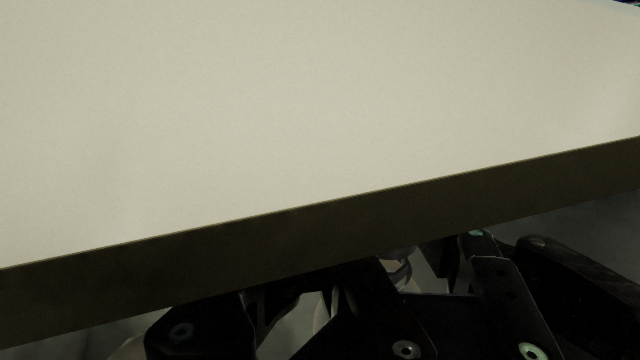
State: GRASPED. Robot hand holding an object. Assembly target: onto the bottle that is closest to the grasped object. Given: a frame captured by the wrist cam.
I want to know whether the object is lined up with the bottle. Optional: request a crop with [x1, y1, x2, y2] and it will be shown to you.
[330, 190, 450, 310]
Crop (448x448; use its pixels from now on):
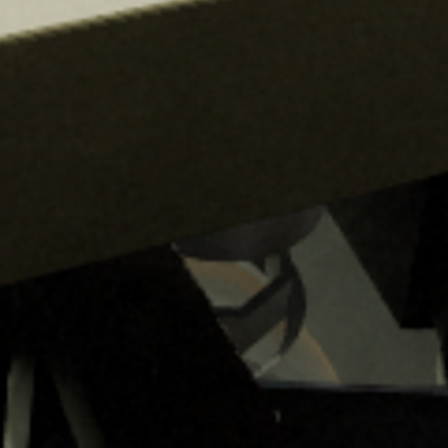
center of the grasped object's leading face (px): (208, 178)
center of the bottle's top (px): (200, 244)
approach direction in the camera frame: [0.00, 0.79, 0.62]
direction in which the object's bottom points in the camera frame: [0.00, 0.83, 0.56]
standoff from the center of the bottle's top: 0.006 m
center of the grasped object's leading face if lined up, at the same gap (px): (206, 210)
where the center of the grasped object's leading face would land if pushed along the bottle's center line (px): (202, 211)

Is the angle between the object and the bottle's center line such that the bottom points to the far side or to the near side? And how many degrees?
4° to the near side

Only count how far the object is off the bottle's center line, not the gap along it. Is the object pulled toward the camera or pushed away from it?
pushed

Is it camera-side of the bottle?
No.
